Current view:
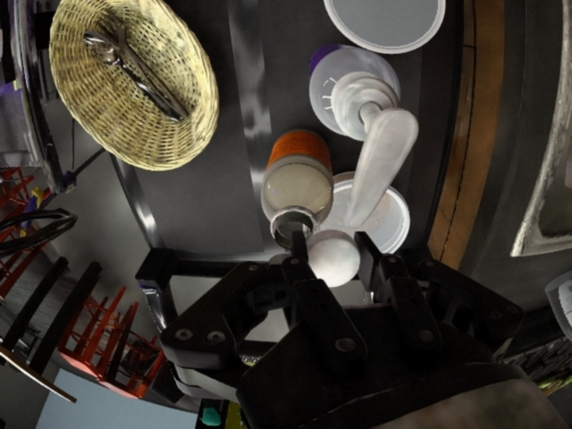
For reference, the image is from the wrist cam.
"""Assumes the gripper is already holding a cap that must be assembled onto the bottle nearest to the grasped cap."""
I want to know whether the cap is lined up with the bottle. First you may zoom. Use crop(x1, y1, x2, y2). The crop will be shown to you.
crop(230, 160, 440, 370)
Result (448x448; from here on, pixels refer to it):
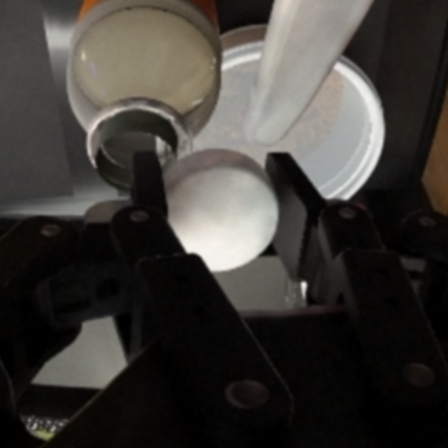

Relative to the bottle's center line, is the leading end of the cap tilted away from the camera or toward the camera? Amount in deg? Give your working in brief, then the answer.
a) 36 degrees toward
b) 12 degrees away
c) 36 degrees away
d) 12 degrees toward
If it were straight, the cap would be seen about 45° from end-on
It's seen about 33° from end-on
Its rear end leans 45 - 33 = 12° toward the camera, so its leading end points away from the camera
Answer: b

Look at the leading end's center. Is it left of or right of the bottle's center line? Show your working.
Leading end at (213, 204), bottle at (139, 149)
Gap along the axis ≈ 30.6 mm
Pushed straight on, it lands at (210, 136)
Its miss has a component of 70.2 px right
Scale that way ≈ 3.09 px/mm
Offset = 70.2 / 3.09 = 22.7 mm
Answer: Right

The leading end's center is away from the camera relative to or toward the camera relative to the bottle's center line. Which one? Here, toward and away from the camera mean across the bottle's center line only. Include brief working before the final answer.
Leading end at (213, 204), bottle at (139, 149)
Gap along the axis ≈ 30.6 mm
Pushed straight on, it lands at (210, 136)
Its miss has a component of 14.2 px toward the camera
Scale that way ≈ 2.4 px/mm
Offset = 14.2 / 2.4 = 5.9 mm
Answer: Toward

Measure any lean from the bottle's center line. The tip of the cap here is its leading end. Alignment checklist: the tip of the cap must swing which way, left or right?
right

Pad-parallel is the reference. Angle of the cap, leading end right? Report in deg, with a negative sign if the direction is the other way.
3
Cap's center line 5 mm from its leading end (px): (215, 213)
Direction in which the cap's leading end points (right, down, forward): [0.02, -0.40, 0.92]
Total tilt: 13 degrees
